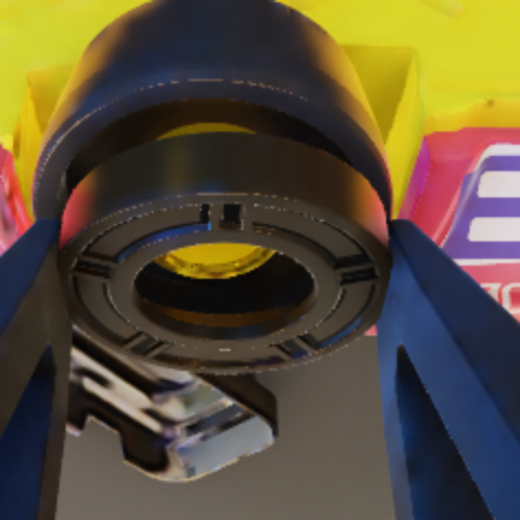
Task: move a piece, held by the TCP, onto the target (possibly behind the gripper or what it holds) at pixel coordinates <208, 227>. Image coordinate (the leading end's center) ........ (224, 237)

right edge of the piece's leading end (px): (384, 237)
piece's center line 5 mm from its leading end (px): (224, 272)
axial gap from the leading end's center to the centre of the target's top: 7 mm
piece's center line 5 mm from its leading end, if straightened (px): (223, 267)
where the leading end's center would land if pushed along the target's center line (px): (225, 200)
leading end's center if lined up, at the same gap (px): (206, 265)
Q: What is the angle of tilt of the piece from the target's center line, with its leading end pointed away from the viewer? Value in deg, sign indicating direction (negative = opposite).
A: -10.0
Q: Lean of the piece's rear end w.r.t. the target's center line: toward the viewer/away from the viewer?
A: away
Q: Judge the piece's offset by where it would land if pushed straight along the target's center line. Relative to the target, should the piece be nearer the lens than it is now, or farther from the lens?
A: Farther
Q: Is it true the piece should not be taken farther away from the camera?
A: No
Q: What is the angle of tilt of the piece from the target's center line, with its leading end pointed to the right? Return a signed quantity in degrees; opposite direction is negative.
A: -1.2
